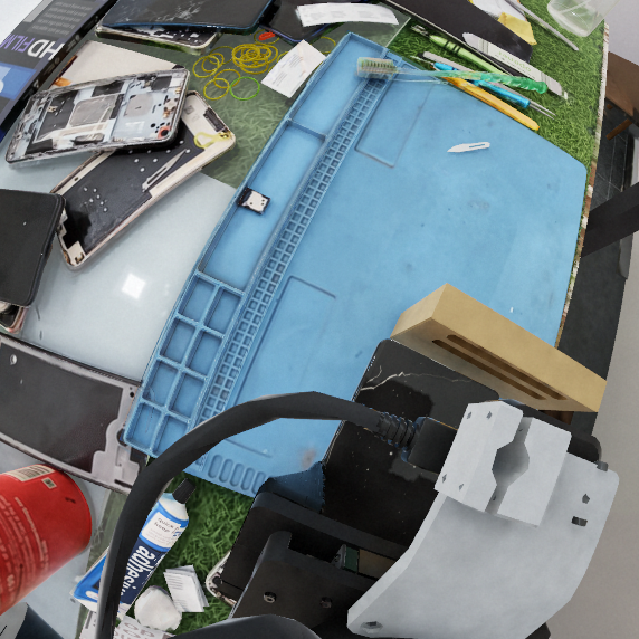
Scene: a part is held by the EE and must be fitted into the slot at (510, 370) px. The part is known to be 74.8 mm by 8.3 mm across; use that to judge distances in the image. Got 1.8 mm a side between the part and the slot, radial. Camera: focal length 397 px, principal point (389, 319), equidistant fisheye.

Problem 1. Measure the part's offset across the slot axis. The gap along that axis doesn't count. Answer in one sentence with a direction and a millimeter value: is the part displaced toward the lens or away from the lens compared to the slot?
It is displaced 7 mm away from the lens.

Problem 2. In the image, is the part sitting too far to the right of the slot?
No

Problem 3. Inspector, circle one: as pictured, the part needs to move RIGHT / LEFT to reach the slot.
Right

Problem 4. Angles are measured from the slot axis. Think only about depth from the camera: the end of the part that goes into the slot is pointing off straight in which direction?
Toward the camera

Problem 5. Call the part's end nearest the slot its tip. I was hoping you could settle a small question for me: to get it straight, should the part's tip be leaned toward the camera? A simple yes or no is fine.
No

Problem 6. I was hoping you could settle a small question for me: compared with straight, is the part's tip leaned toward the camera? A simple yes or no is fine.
Yes
